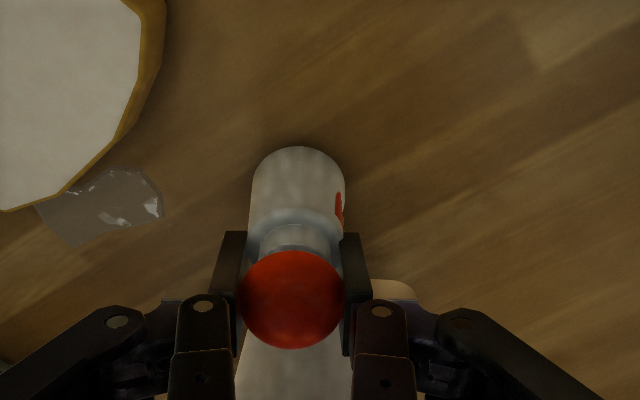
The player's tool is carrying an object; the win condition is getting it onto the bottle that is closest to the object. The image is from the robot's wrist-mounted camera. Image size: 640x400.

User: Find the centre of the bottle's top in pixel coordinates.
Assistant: (294, 273)
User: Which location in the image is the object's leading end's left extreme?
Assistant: (240, 292)
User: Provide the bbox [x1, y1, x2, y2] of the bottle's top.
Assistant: [256, 244, 331, 301]
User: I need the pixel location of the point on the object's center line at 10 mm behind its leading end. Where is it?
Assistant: (291, 315)
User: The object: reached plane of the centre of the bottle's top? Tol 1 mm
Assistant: No
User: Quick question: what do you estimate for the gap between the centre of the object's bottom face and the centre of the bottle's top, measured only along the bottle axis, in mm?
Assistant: 6.0
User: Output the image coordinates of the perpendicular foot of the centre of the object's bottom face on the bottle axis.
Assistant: (293, 287)
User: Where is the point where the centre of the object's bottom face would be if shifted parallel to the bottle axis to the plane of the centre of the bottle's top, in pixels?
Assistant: (293, 280)
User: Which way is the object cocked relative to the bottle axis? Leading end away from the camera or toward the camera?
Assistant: Away
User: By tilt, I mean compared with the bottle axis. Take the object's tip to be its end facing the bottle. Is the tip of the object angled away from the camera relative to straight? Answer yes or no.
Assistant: yes
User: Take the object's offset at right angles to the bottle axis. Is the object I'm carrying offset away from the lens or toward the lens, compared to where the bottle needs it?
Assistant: It's offset away from the lens.
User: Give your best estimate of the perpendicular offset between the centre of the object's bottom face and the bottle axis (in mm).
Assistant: 2.4
